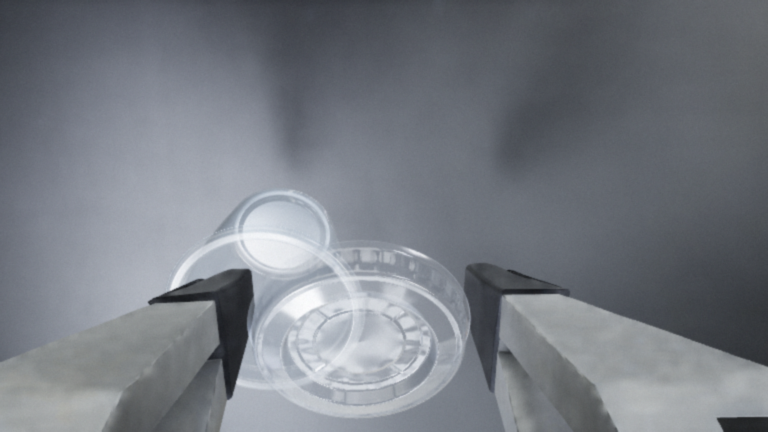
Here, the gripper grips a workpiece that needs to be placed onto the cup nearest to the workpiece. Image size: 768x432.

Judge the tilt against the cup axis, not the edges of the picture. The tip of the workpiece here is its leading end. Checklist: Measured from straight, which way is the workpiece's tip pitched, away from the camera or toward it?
The tip is pitched 8° toward the camera.
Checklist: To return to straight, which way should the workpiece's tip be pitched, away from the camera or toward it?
The tip should be pitched 8° away from the camera.
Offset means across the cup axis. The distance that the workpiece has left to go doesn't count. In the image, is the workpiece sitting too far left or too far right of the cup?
Right
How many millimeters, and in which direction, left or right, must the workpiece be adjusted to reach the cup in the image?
20 mm, left
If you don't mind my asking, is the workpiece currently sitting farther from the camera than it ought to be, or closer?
closer
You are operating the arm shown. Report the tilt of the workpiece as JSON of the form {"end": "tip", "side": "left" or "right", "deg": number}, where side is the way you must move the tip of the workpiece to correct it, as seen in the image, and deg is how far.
{"end": "tip", "side": "right", "deg": 3}
